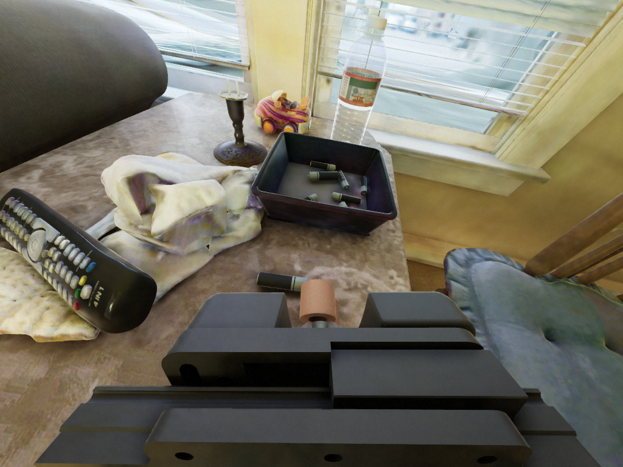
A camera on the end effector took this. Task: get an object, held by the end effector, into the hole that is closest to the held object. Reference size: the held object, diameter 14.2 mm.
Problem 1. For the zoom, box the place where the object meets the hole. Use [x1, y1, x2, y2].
[270, 260, 370, 360]
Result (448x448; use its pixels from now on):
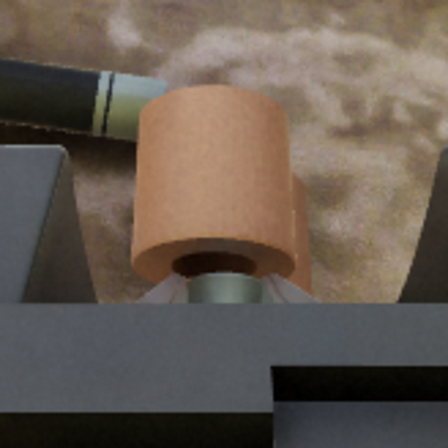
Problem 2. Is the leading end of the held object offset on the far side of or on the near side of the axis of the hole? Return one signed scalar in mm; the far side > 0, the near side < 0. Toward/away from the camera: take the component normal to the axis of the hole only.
-1.9
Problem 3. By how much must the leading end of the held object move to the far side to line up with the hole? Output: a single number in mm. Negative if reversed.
+1.9
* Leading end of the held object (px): (224, 277)
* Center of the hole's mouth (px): (213, 266)
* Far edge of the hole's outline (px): (214, 281)
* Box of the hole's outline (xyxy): [170, 251, 257, 281]
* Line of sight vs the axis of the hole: 72°
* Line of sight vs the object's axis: 73°
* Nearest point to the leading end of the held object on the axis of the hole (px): (213, 281)
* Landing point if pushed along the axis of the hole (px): (224, 263)
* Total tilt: 1°
